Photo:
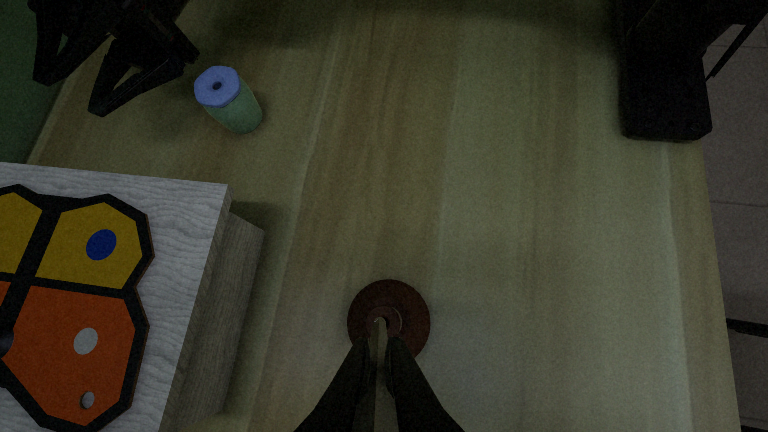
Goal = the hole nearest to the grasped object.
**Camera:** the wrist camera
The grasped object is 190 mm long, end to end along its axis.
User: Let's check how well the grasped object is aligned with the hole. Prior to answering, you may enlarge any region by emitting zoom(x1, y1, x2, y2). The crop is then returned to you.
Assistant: zoom(340, 250, 440, 350)
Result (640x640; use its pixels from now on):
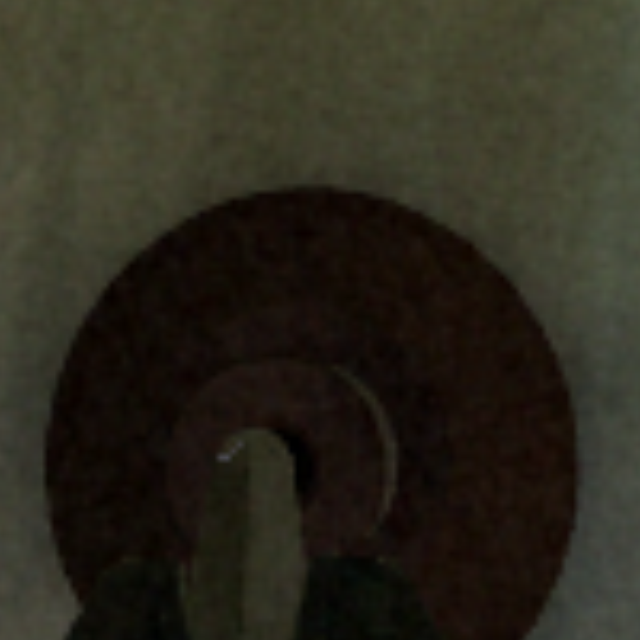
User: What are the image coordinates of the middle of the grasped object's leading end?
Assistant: [253, 461]
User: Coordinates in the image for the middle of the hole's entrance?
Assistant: [271, 469]
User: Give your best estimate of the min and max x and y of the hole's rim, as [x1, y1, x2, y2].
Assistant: [226, 422, 317, 518]
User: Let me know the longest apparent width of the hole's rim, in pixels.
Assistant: 96 px
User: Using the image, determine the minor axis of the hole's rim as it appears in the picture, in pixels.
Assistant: 90 px
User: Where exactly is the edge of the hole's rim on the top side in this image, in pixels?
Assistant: [271, 422]
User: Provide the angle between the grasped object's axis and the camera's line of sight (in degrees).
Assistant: 6°
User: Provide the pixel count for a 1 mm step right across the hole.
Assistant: 8.8
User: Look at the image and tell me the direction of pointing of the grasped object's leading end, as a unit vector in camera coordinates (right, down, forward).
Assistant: [-0.01, 0.20, 0.98]
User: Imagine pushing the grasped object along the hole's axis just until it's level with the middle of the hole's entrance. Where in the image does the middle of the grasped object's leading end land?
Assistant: [284, 454]
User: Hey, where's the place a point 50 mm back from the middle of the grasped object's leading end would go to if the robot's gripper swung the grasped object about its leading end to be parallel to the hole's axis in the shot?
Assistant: [188, 477]
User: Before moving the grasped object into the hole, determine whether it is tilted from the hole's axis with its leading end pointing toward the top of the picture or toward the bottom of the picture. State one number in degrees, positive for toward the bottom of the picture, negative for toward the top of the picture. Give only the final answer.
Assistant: -5
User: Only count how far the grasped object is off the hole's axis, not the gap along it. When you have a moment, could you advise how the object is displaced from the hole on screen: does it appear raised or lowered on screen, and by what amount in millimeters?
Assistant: Raised, 1.7 mm
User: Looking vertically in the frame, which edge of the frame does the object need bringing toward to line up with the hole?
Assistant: The bottom edge
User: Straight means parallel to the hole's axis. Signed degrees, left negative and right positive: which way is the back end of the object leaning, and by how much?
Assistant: +5°
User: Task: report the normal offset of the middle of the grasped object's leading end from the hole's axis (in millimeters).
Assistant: 2.2 mm
